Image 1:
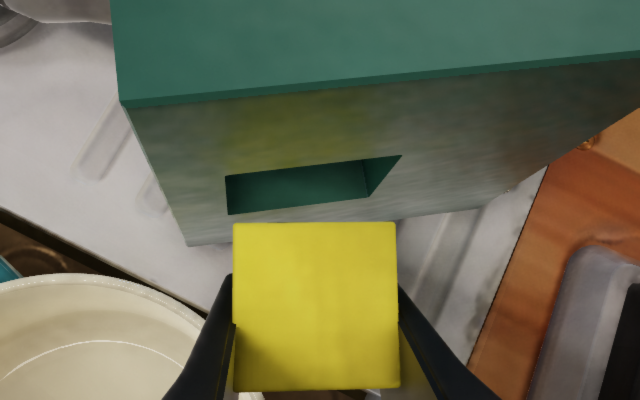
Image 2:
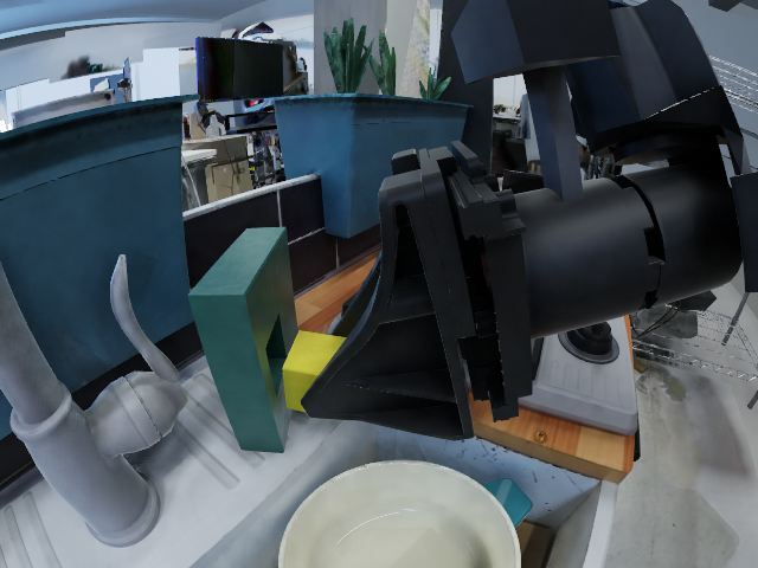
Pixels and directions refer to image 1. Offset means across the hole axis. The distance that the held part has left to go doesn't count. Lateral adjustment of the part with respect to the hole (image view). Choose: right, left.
Right

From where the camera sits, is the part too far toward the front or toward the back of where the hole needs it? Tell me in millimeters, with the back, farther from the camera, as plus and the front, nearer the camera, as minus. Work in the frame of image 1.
+10.2 mm

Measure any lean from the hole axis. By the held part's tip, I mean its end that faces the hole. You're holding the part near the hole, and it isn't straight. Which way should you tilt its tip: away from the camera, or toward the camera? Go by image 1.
away

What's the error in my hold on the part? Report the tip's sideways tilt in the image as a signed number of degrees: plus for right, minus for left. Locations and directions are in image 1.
8°

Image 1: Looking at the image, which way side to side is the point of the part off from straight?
Right

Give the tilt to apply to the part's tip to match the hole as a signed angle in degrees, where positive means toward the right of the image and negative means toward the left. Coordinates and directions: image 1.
-8°
